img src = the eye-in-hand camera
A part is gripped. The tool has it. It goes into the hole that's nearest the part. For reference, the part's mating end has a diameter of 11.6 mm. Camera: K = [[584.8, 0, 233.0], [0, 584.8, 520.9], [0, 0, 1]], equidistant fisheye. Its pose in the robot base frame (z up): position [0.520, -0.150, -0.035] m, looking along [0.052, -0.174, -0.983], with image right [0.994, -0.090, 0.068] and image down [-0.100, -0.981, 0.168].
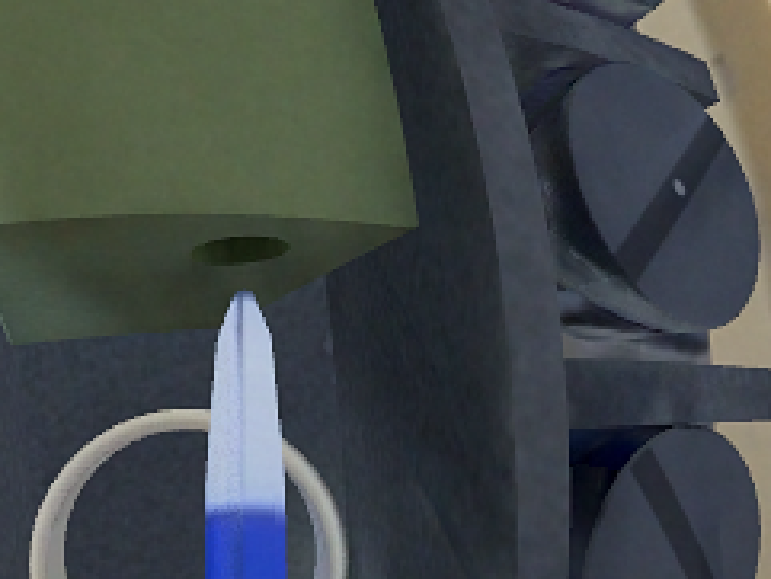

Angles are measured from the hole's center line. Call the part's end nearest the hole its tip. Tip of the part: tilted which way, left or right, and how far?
4° to the right

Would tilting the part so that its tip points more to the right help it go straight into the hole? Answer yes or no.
no

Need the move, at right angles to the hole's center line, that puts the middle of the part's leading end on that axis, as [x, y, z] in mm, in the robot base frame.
[-0.3, 0.0, 2.5]

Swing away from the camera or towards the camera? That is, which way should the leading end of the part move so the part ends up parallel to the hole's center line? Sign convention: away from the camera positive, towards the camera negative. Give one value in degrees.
-17

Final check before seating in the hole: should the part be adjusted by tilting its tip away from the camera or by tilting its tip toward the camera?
It should be adjusted by tilting its tip 17° toward the camera.

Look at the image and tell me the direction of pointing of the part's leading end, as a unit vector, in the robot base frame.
[0.10, 0.95, -0.28]

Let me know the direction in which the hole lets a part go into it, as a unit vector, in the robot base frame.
[0.00, 1.00, 0.00]

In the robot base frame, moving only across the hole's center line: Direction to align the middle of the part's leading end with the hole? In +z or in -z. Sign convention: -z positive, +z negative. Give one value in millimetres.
-2.5

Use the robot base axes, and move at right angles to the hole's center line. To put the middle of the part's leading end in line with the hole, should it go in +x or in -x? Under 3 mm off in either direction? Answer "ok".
ok

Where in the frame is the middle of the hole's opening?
(239, 251)

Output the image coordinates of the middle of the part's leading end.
(244, 294)

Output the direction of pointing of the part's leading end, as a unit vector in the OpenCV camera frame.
[0.00, -0.99, 0.11]

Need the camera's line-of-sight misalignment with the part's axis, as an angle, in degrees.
61°

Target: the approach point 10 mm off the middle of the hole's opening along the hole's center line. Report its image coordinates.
(245, 311)

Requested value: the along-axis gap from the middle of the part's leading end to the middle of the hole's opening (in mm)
6.7 mm

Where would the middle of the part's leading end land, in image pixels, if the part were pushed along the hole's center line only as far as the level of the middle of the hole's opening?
(240, 255)
